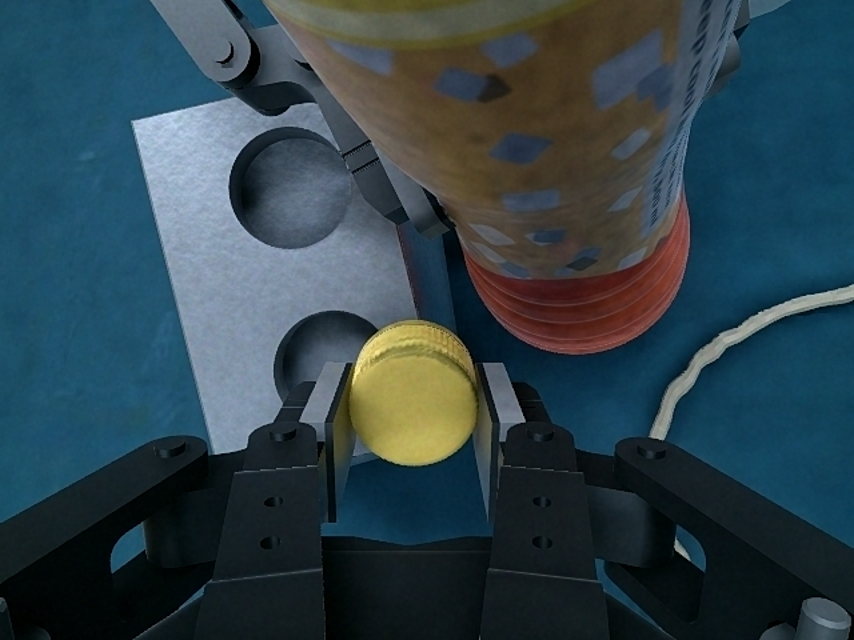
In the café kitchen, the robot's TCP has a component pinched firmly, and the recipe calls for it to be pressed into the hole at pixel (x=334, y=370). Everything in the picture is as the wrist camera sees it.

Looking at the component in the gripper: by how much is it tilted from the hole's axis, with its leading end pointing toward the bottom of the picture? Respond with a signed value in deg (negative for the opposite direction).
-15
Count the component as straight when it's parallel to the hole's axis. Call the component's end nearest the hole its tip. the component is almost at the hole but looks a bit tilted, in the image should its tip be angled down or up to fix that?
its tip should be angled down.
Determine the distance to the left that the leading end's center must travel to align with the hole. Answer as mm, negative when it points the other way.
22.2
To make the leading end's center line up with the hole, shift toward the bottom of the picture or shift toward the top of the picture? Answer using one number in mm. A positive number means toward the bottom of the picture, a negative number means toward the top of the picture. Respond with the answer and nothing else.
-0.4
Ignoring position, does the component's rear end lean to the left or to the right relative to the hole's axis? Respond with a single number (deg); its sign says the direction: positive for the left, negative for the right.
0
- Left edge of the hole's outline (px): [273, 370]
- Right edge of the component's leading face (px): [474, 376]
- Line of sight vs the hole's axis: 10°
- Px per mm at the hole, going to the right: 3.6
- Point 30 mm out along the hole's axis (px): [316, 384]
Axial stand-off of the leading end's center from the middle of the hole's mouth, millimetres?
Can't tell exactly from nearly end-on: roughly 0 to 17 mm. A side view would help.
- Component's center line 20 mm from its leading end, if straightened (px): [413, 387]
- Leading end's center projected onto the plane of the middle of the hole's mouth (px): [415, 372]
